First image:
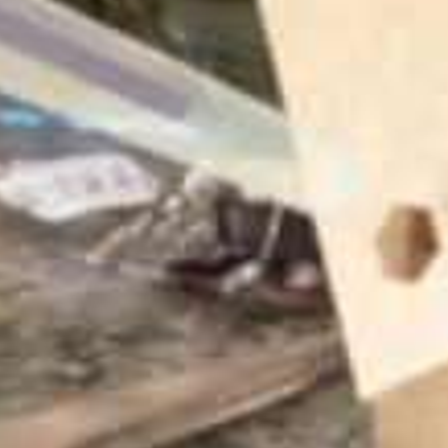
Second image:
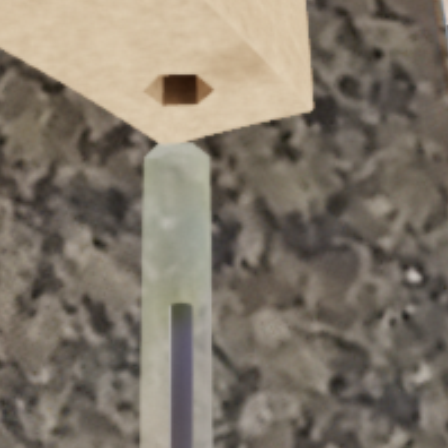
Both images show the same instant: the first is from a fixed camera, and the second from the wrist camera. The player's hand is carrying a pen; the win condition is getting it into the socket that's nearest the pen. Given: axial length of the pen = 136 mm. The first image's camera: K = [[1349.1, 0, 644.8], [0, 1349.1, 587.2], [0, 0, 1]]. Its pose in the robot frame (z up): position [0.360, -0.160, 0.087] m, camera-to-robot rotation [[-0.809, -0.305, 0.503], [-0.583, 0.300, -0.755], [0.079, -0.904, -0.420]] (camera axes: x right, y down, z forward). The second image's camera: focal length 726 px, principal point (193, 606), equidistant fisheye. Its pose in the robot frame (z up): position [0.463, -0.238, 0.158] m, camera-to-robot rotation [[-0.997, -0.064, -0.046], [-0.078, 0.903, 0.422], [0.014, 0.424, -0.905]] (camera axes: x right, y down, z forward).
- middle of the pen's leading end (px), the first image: (333, 183)
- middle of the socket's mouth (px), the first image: (406, 243)
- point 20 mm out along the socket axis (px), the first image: (273, 206)
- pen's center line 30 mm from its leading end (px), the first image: (83, 72)
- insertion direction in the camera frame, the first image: [0.47, -0.05, 0.88]
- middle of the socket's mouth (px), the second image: (178, 90)
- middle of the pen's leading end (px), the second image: (176, 155)
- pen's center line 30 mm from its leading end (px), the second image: (176, 385)
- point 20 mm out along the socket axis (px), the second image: (178, 221)
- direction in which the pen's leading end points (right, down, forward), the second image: [0.00, -1.00, -0.07]
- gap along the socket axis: 12 mm
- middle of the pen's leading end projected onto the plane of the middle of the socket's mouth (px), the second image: (177, 75)
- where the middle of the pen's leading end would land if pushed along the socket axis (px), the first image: (411, 207)
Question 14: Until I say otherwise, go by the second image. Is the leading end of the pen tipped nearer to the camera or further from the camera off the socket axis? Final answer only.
further
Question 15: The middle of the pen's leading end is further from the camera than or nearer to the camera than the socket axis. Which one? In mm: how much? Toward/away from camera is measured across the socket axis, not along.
nearer, 4 mm
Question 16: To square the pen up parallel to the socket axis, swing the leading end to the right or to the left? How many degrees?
0°
